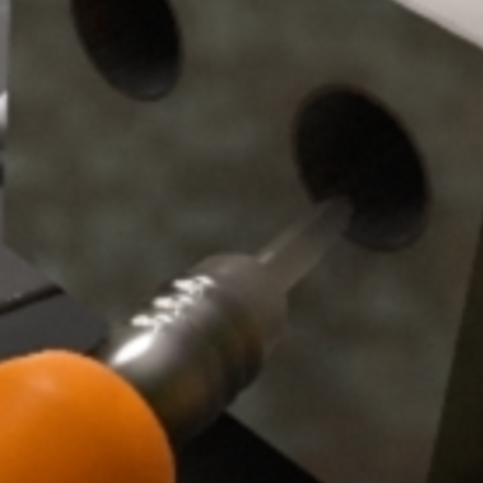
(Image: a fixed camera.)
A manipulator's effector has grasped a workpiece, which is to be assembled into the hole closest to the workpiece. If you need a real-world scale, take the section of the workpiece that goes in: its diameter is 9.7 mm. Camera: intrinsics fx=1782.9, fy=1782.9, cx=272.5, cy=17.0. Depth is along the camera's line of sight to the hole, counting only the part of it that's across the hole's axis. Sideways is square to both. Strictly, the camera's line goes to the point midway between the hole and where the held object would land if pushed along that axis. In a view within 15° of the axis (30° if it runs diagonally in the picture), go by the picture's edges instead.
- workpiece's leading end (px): (349, 201)
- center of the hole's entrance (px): (359, 168)
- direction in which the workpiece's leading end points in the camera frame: [0.51, -0.36, 0.78]
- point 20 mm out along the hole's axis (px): (189, 272)
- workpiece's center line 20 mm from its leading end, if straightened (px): (177, 308)
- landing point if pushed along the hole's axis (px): (361, 193)
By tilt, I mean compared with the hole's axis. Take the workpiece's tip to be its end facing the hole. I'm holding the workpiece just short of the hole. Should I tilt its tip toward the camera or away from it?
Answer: Toward the camera.
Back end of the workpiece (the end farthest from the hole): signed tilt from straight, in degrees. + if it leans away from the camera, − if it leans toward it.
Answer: -9°
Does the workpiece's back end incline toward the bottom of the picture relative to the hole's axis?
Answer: yes
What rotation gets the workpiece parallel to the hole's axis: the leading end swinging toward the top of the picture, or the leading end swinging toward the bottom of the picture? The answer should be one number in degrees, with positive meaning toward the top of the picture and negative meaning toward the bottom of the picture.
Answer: -7
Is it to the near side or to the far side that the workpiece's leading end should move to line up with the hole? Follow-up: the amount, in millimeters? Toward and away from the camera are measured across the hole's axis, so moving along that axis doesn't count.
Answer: 1.4 mm to the near side
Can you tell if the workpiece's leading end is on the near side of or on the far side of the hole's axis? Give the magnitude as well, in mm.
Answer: 1.4 mm to the far side
